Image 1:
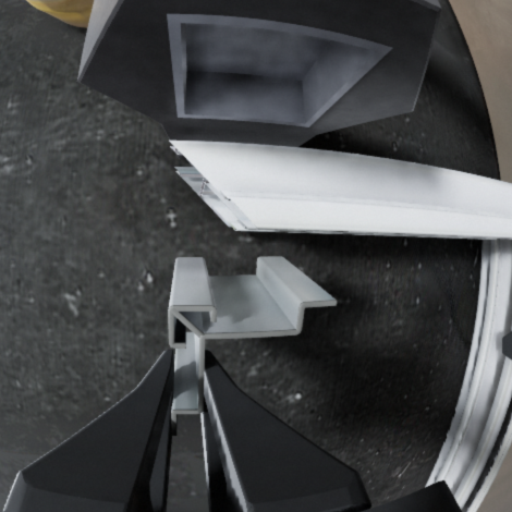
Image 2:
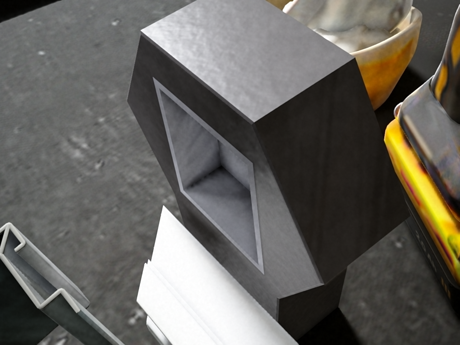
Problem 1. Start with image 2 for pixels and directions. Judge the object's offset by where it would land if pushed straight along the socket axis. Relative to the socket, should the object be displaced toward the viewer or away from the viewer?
Toward the viewer

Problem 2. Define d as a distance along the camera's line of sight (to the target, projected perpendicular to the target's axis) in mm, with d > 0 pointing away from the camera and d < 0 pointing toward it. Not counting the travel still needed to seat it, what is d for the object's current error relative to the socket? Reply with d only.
16.9

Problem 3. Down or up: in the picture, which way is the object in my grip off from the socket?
down

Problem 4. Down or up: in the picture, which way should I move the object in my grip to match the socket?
up

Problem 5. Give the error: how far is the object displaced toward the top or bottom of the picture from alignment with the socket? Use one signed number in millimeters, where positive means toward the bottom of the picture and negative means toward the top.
+8.2 mm

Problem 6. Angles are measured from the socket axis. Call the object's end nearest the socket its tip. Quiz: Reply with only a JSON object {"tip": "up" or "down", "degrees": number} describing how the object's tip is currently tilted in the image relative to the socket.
{"tip": "up", "degrees": 7}

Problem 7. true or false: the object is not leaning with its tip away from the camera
true

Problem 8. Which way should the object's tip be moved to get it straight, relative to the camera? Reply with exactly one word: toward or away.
away
